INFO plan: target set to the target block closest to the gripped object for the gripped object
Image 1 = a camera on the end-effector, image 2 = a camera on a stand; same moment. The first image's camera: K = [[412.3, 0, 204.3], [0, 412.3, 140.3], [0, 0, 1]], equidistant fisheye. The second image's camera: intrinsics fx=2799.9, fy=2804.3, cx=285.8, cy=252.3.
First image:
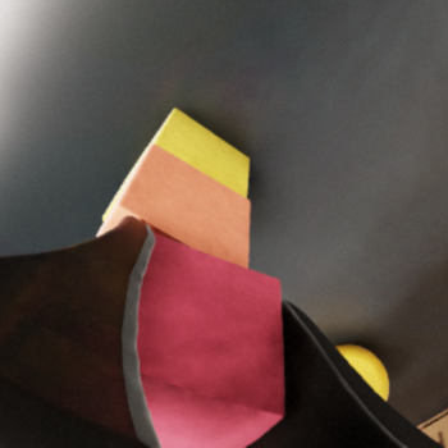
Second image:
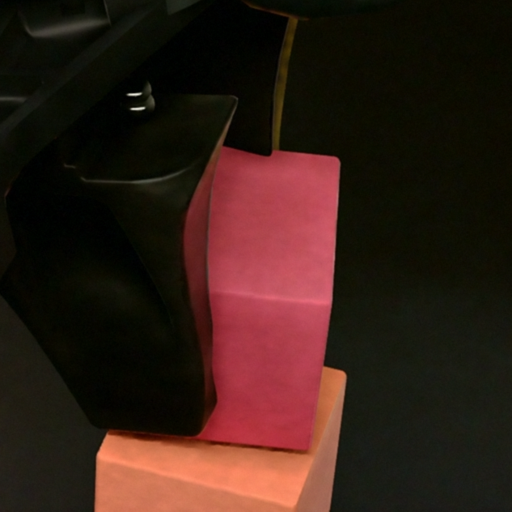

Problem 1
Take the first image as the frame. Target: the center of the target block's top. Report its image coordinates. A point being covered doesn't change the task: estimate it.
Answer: [150, 287]
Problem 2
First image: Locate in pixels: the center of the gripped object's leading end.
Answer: [181, 301]
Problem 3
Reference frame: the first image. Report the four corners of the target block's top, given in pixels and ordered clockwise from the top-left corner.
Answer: [117, 203], [250, 278], [176, 350], [64, 291]
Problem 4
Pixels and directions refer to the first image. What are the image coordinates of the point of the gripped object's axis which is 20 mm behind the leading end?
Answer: [165, 367]
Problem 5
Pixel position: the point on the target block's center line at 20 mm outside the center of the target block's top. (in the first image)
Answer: [129, 350]
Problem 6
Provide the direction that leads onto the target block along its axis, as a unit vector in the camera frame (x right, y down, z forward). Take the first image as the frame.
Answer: [0.12, -0.39, 0.91]
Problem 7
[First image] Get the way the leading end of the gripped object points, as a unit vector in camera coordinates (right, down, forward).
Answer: [0.12, -0.38, 0.92]
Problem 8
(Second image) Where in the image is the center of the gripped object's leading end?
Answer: [219, 367]
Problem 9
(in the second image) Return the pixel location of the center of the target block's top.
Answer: [224, 411]
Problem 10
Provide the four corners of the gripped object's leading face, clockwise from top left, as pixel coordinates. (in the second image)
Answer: [132, 286], [326, 306], [311, 453], [106, 432]
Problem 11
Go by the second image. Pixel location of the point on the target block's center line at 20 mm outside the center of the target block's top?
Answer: [231, 327]
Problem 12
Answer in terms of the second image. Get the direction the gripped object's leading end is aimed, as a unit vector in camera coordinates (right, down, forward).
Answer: [-0.06, 0.74, 0.67]
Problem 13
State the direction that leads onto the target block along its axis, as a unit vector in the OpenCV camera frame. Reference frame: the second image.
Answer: [-0.07, 0.74, 0.66]
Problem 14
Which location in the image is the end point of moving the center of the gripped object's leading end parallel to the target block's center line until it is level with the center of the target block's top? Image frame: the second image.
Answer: [218, 378]
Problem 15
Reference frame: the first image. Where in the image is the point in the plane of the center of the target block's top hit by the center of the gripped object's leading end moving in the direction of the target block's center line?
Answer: [183, 294]
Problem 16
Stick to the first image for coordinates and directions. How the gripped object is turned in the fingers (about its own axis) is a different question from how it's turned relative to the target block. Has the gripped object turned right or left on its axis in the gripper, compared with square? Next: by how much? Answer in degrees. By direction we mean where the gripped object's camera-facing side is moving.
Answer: 11° left
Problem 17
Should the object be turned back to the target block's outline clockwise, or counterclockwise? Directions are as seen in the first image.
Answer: clockwise
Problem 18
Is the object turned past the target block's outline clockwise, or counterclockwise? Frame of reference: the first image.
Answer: counterclockwise
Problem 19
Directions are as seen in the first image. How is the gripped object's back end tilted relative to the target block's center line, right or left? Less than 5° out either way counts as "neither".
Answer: neither
